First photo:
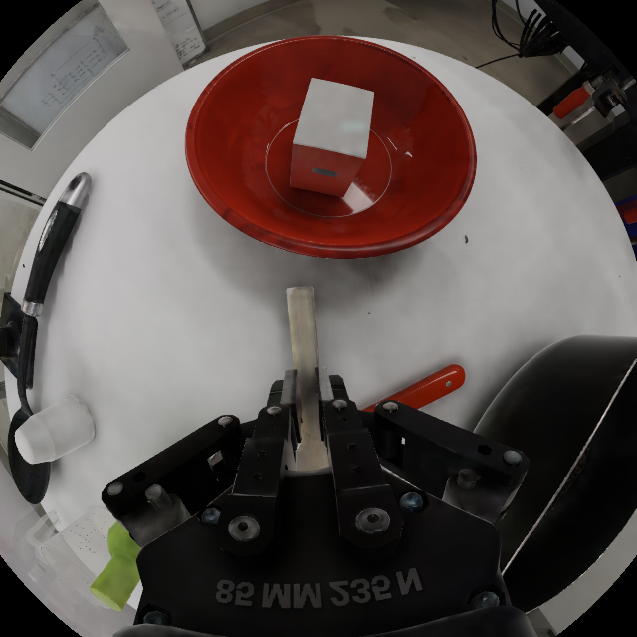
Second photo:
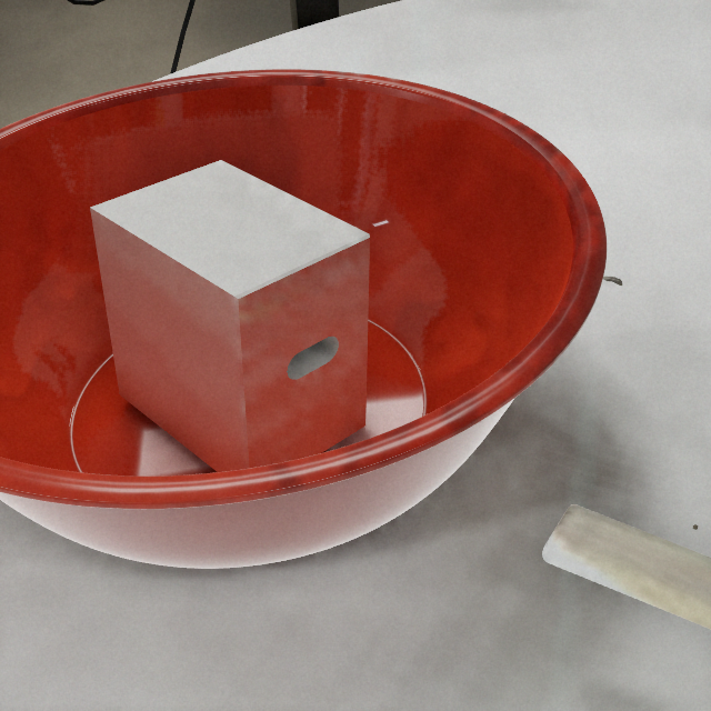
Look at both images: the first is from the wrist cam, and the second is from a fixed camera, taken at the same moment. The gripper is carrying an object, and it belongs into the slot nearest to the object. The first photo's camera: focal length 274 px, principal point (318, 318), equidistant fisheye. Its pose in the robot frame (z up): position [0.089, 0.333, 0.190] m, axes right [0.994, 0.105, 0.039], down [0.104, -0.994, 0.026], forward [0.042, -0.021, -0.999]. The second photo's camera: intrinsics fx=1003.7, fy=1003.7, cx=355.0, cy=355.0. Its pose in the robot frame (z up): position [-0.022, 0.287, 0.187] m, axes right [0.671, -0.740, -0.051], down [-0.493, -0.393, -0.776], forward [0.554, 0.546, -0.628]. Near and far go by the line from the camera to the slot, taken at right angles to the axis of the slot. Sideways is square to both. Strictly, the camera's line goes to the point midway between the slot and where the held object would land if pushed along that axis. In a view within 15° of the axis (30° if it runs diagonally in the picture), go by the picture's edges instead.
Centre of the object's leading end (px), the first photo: (299, 286)
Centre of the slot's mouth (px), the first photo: (325, 172)
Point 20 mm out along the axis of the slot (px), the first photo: (319, 203)
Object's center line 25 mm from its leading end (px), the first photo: (303, 335)
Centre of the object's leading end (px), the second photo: (555, 530)
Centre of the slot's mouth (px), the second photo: (313, 357)
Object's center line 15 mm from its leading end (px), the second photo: (638, 563)
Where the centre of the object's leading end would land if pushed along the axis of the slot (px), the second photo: (305, 369)
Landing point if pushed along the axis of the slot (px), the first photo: (320, 173)

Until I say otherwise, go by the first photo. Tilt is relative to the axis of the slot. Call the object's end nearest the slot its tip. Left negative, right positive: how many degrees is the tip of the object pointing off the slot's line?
-14°

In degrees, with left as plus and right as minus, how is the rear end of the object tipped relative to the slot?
-14°

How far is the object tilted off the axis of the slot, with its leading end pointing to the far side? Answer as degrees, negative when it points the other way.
0

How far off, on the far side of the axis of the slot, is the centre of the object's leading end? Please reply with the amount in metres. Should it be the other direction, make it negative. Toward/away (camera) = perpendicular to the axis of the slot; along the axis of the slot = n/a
0.0017

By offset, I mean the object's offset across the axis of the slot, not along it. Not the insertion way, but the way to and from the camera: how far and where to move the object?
1.7 mm closer to the camera

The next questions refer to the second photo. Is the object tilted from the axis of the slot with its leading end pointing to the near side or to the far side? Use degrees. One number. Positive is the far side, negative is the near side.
-9

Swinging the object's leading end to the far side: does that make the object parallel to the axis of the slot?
Yes
